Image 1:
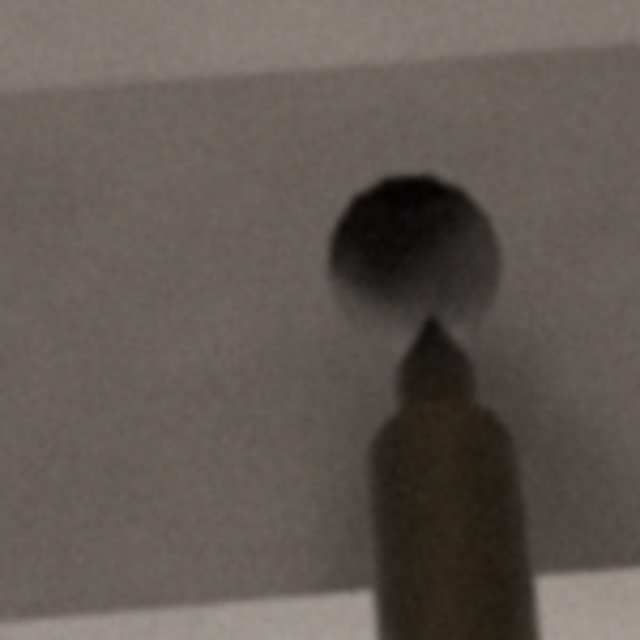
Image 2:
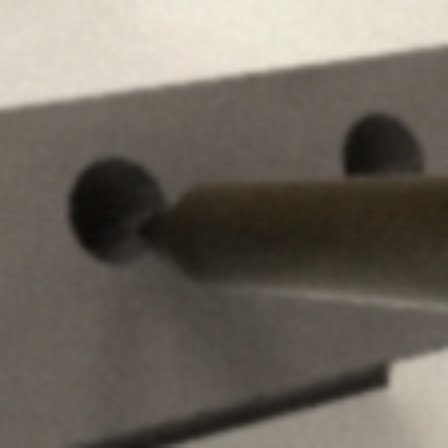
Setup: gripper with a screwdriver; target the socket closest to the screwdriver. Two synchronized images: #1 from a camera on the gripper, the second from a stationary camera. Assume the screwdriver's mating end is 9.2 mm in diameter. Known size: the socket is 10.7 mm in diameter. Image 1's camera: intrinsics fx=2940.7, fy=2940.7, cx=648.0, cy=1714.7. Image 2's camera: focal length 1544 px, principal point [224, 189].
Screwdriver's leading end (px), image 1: [430, 312]
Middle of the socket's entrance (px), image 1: [414, 266]
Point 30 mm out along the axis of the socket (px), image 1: [441, 502]
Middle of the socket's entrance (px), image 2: [119, 212]
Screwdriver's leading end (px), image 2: [136, 231]
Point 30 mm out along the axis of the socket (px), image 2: [278, 146]
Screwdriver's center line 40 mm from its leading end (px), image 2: [382, 239]
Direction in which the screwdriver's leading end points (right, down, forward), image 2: [-0.50, 0.01, 0.87]
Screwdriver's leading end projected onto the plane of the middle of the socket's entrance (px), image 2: [130, 233]
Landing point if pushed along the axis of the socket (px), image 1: [429, 303]

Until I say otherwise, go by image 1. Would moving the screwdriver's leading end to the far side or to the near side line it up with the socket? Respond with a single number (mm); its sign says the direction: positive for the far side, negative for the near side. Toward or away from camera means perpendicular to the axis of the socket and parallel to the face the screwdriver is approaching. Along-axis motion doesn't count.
-2.2

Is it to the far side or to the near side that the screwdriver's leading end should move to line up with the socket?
Near side

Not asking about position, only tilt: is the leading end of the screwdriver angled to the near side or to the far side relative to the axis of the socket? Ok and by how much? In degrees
Near side, 10 deg

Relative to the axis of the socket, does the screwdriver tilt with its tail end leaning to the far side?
Yes

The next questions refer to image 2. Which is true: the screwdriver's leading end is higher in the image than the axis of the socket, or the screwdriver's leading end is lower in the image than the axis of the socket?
Lower

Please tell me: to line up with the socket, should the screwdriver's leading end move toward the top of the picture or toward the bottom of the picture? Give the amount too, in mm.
Up, 2.3 mm
